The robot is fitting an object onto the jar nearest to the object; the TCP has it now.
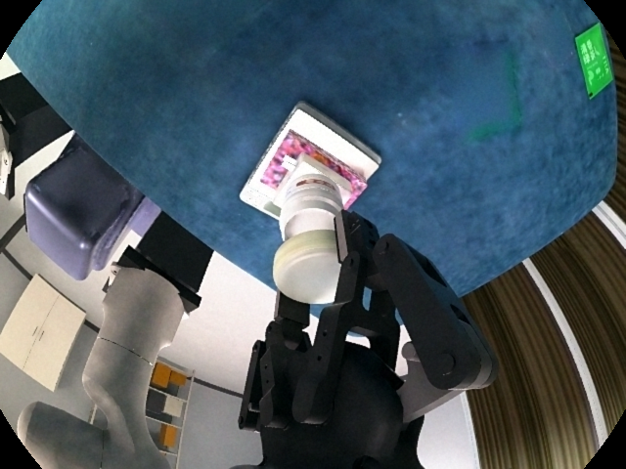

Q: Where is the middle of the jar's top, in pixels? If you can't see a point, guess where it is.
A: (312, 234)
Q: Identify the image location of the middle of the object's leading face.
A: (319, 263)
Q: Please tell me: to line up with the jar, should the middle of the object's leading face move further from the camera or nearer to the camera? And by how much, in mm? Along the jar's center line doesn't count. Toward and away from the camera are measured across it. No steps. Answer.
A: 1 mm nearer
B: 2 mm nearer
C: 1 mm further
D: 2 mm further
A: D
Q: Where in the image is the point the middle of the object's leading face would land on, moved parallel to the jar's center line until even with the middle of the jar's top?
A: (318, 232)
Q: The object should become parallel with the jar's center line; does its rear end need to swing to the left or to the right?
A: left
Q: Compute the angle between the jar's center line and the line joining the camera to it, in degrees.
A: 40
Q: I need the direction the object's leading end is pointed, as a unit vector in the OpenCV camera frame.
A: [-0.06, -0.68, 0.74]
